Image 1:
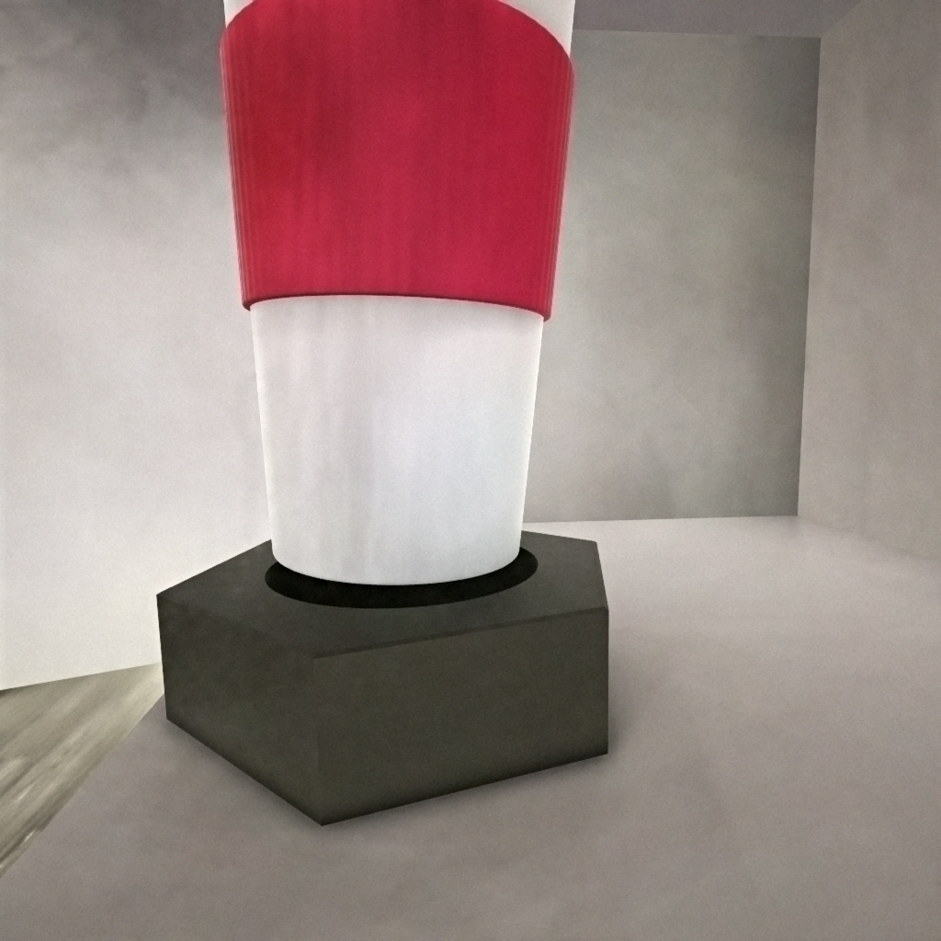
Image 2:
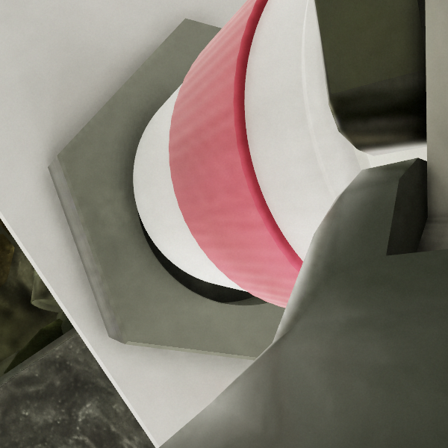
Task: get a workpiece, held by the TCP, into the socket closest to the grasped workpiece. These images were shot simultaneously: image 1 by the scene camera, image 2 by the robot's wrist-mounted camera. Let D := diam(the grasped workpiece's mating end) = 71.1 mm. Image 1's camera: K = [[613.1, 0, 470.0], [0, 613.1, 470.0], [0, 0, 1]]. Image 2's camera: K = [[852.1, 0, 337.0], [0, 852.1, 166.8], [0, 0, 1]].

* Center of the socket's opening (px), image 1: (404, 563)
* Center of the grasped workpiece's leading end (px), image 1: (398, 547)
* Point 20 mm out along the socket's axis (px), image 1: (402, 490)
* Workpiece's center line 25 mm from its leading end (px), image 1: (399, 459)
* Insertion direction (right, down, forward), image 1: [0.02, 0.99, 0.12]
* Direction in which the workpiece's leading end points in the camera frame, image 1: [-0.02, 0.99, 0.13]
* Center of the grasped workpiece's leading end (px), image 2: (237, 180)
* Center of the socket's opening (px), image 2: (247, 193)
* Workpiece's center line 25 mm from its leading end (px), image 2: (265, 172)
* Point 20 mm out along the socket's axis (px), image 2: (267, 188)
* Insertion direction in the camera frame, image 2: [-0.40, 0.11, 0.91]
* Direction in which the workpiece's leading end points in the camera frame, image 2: [-0.44, 0.12, 0.89]
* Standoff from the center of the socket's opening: 2.9 mm
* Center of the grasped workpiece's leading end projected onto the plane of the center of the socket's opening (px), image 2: (234, 181)
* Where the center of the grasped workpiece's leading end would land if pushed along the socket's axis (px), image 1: (399, 557)
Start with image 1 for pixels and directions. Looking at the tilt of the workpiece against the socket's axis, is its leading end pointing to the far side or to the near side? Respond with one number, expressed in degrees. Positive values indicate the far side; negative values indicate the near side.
1.1
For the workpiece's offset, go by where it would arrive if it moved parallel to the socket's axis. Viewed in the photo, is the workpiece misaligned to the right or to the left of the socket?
Left
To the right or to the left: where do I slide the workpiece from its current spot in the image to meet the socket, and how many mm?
To the right, 1.4 mm
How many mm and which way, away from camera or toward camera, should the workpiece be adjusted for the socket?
5.7 mm toward the camera.
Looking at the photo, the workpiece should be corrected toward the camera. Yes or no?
Yes
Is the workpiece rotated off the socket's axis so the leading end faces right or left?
Left
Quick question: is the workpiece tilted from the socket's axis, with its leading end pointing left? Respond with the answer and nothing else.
Yes
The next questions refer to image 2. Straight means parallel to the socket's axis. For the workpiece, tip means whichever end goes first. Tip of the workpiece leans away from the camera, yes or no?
No
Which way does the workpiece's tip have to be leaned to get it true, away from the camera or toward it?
Away
